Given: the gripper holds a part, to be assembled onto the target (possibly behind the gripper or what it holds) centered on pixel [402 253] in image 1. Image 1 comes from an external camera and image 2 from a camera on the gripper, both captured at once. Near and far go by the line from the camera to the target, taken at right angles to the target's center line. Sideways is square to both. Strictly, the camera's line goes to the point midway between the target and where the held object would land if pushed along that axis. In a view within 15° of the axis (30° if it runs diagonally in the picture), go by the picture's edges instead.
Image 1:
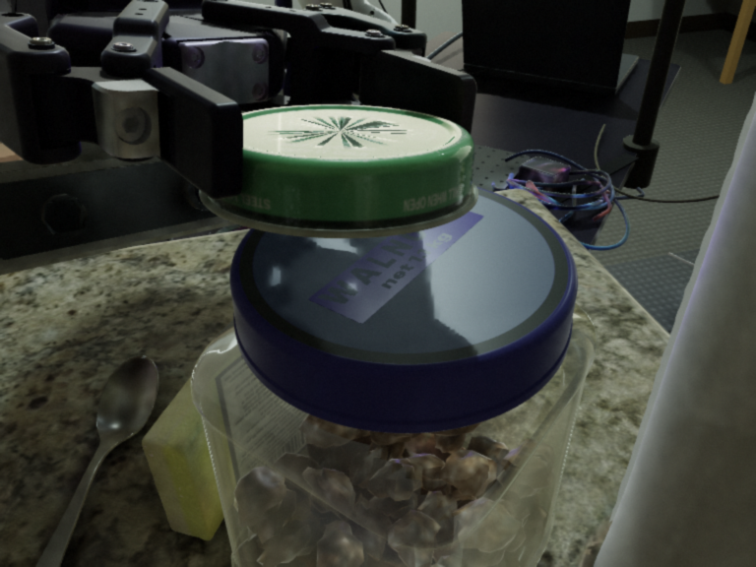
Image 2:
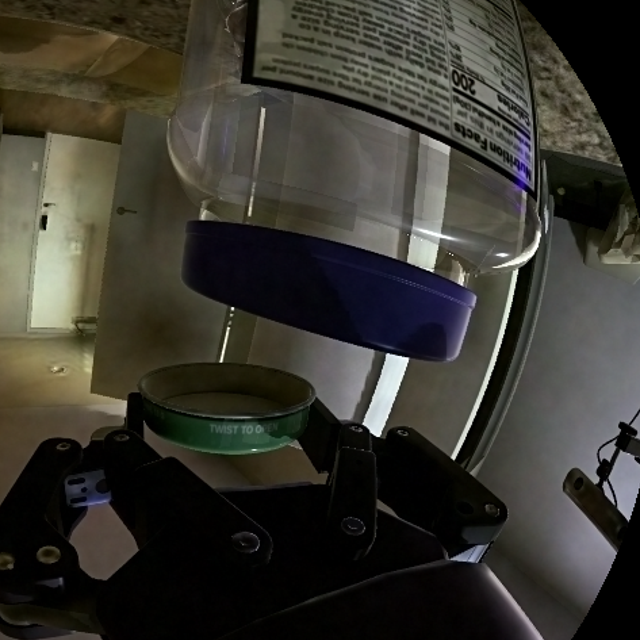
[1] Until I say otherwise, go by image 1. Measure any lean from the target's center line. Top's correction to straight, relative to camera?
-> 11° toward the camera.

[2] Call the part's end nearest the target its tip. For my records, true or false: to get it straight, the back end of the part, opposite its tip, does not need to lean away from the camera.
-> True

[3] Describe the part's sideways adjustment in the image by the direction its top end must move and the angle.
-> Left, 2°

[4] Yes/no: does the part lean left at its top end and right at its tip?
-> no

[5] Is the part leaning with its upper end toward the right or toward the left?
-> Its upper end is leaning toward the right.

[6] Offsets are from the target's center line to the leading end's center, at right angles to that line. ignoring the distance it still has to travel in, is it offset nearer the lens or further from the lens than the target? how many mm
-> nearer the lens, 24.1 mm

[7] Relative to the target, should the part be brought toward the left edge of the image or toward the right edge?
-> It should be brought toward the right edge.
